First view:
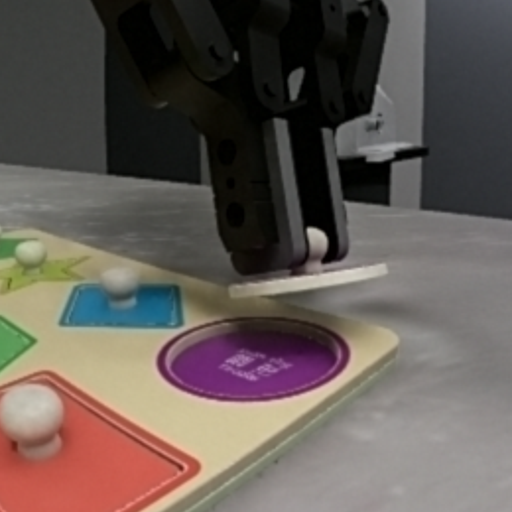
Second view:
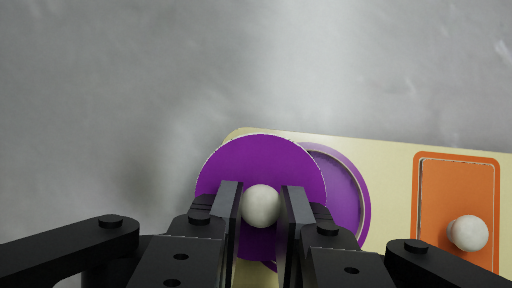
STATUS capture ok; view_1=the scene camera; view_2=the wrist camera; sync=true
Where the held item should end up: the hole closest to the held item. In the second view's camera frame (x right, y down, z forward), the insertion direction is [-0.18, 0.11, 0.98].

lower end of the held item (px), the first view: [309, 286]
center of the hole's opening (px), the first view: [252, 353]
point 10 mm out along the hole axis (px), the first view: [250, 316]
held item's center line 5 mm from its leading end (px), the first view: [306, 267]
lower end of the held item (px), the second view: [260, 196]
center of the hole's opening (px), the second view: [306, 209]
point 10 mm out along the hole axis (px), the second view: [315, 210]
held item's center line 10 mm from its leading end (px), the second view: [260, 205]
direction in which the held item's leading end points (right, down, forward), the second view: [0.00, -0.16, 0.99]
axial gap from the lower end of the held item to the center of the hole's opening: 13 mm
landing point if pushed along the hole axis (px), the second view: [253, 196]
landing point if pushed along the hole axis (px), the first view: [310, 330]
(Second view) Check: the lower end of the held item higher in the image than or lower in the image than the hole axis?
higher
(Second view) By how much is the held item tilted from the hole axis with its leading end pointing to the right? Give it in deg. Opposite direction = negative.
10
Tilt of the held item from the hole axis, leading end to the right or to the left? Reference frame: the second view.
right
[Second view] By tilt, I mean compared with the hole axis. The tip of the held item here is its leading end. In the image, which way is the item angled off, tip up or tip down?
Tip up
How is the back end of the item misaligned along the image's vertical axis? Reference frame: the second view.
Tilted down
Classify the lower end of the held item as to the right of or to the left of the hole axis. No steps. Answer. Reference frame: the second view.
left
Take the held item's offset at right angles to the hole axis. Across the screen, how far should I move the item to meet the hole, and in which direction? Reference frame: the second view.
19 mm to the right
